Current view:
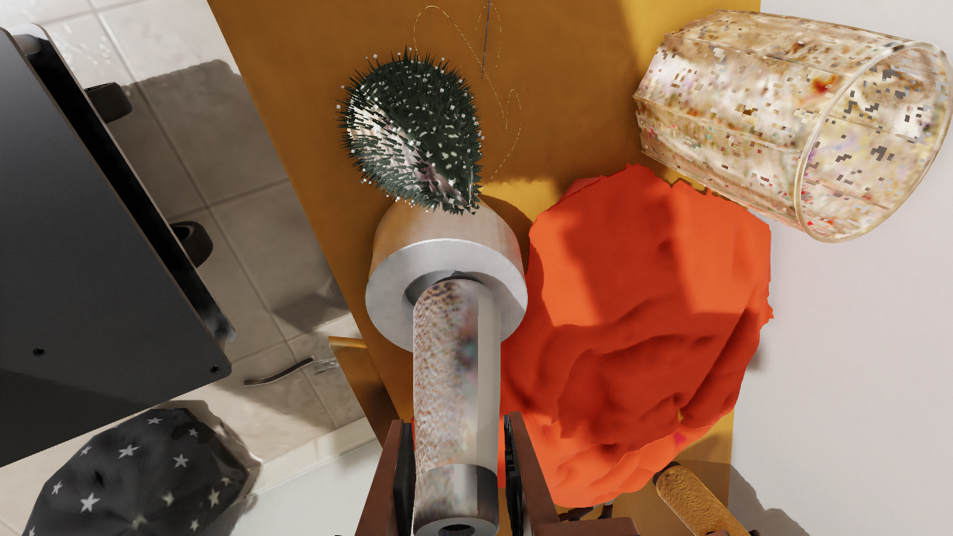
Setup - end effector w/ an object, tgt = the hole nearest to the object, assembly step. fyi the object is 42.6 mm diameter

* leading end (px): (457, 297)
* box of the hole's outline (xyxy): [401, 270, 492, 336]
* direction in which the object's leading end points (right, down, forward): [-0.03, -0.68, 0.73]
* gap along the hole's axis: 0.0053 m
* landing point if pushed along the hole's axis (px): (457, 290)
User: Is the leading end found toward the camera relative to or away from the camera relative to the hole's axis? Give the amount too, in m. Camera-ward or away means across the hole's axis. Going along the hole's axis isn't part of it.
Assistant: toward, 0.0101 m
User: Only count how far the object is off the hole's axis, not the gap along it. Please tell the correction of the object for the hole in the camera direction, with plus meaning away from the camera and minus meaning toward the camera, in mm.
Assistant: +10.1 mm
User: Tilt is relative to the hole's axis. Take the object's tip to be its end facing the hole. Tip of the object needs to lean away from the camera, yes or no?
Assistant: Yes
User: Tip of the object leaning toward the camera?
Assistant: Yes
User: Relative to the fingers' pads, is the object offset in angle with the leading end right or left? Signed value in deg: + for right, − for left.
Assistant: 2
